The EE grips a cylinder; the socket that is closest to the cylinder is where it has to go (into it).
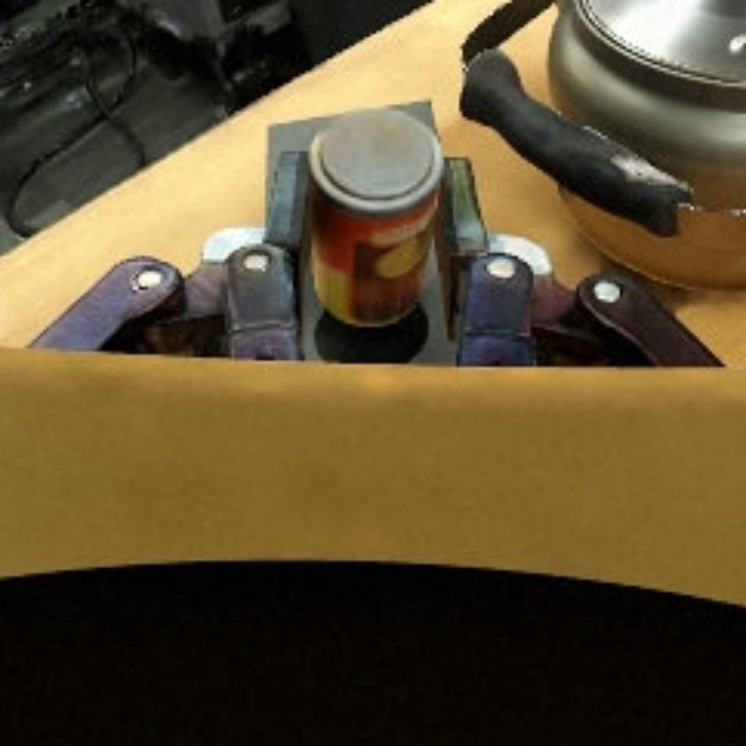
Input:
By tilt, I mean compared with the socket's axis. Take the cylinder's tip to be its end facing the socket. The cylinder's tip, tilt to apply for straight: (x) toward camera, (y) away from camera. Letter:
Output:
x
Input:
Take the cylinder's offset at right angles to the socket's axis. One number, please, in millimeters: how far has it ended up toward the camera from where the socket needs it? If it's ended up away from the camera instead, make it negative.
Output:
-13 mm
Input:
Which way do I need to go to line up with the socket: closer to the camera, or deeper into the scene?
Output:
Closer to the camera.
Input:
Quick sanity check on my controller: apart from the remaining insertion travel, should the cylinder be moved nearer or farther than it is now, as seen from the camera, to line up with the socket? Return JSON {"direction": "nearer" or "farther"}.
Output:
{"direction": "nearer"}
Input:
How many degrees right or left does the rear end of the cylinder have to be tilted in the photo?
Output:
7° left.
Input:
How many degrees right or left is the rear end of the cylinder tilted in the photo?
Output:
7° right.
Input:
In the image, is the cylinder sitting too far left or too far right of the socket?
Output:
Right
